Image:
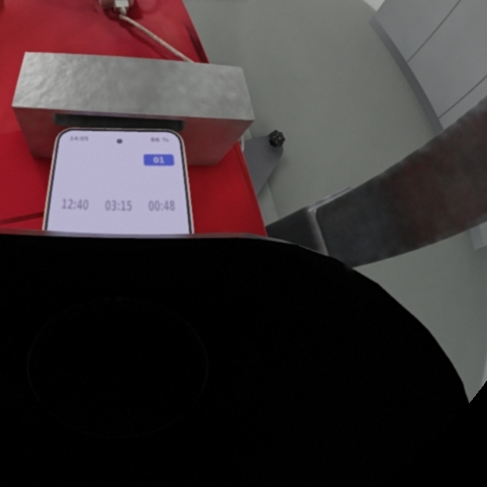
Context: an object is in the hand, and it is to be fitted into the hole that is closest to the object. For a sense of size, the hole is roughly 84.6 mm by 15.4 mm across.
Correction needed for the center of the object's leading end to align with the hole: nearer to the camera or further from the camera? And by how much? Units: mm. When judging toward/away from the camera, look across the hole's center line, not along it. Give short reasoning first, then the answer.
Leading end at (119, 132), hole at (119, 123)
Gap along the axis ≈ 4.7 mm
Pushed straight in, it lands at (119, 125)
Its miss has a component of 2.6 px further from the camera
Scale that way ≈ 0.78 px/mm
Offset = 2.6 / 0.78 = 3.3 mm
Answer: Nearer, 3.3 mm

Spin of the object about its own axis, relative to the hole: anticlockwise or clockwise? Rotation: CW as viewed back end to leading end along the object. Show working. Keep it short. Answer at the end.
Across its leading end, its midline runs from (66, 131) to (173, 132)
Matched to the hole, that would run from (65, 128) to (172, 135)
So it's rolled about 4° anticlockwise
Answer: Anticlockwise

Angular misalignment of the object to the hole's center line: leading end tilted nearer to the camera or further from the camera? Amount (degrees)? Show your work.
If it were straight, the object would be seen about 62° from end-on
It's seen about 53° from end-on
Its back end leans 62 - 53 = 9° nearer to the camera, so its leading end points further from the camera
Answer: Further, 9°
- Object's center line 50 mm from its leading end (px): (118, 204)
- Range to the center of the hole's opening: 19.8 cm
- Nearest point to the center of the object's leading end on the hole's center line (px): (119, 129)
